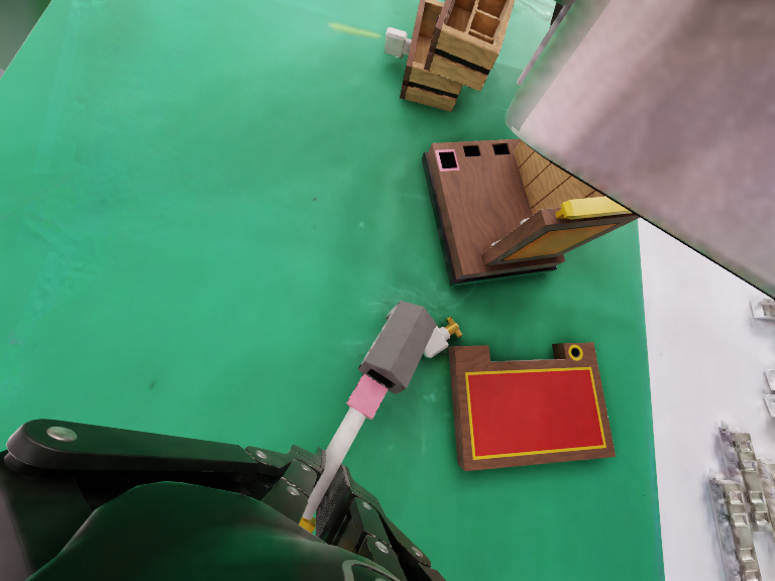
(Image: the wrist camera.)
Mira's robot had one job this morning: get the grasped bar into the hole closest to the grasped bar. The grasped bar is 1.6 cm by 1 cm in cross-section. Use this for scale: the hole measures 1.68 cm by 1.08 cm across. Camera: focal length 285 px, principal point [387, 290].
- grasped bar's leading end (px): [374, 382]
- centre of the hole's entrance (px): [380, 378]
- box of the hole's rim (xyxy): [366, 368, 396, 388]
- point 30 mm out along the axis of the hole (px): [354, 428]
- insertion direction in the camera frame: [0.45, -0.68, 0.58]
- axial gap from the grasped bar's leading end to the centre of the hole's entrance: 3.7 mm
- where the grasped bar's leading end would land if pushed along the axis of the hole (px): [377, 376]
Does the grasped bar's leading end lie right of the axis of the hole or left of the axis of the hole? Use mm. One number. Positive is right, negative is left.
-2.1
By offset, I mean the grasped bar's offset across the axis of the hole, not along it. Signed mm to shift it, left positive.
-2.1 mm
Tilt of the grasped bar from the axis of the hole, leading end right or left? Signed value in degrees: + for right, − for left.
0.4
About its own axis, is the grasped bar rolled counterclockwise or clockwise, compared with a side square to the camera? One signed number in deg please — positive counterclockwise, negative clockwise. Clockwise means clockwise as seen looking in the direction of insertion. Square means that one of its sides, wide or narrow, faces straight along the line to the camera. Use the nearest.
-3.2
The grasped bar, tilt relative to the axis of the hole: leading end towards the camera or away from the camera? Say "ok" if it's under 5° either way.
towards
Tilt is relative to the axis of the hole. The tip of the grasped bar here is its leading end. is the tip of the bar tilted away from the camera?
no
